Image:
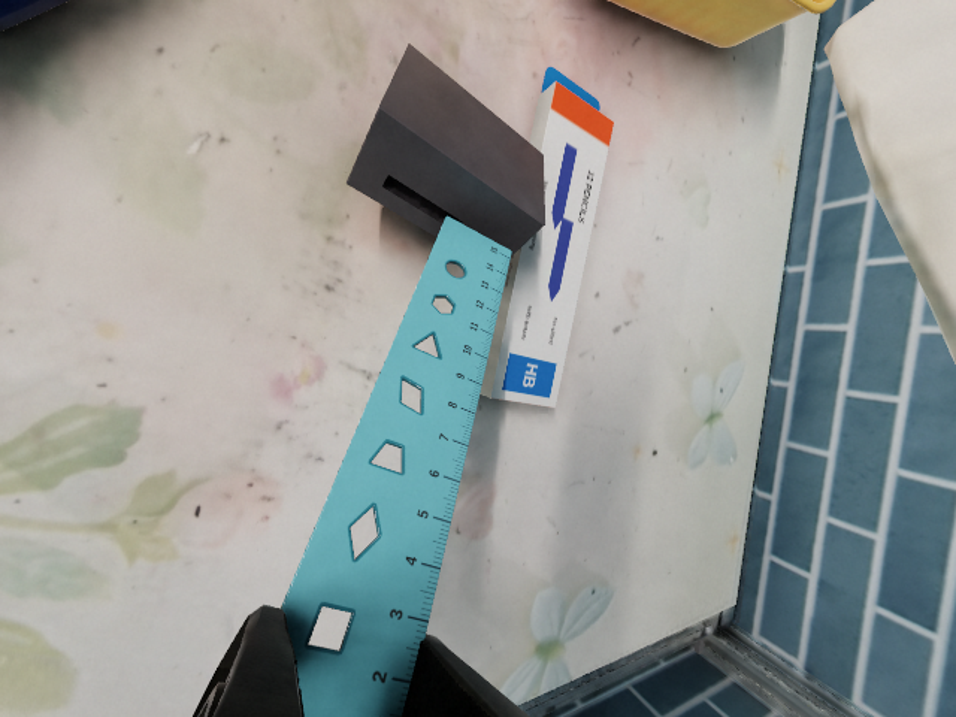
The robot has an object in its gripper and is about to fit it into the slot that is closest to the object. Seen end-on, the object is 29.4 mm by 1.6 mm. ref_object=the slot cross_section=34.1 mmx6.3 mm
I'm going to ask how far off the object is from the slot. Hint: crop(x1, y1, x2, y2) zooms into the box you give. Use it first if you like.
crop(210, 140, 680, 610)
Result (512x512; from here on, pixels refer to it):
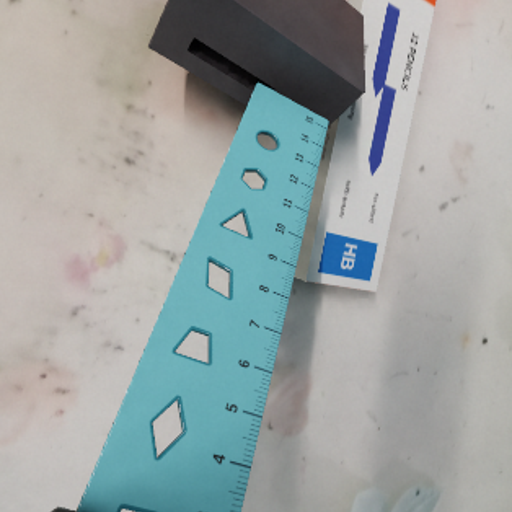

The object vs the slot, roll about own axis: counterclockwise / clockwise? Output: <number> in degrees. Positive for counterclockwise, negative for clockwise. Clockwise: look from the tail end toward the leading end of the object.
10

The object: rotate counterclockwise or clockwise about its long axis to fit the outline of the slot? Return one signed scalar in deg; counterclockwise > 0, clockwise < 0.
-10

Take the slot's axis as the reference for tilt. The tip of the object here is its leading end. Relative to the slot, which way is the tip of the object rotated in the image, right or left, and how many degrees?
Right, 7 degrees

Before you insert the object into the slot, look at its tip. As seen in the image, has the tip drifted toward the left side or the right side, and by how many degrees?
The right side, 7 degrees

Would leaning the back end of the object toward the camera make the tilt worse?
Yes

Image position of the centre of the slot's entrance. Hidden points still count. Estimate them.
(232, 70)

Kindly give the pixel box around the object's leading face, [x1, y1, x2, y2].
[256, 81, 329, 123]

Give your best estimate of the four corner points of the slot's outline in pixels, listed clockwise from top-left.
(193, 37), (275, 89), (267, 99), (186, 50)

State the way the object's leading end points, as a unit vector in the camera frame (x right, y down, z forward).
[0.19, -0.80, 0.57]

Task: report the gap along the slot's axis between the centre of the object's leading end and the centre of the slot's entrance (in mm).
11.0 mm

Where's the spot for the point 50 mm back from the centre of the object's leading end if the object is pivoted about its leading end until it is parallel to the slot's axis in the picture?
(280, 214)

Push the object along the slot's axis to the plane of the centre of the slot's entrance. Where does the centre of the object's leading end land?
(295, 83)
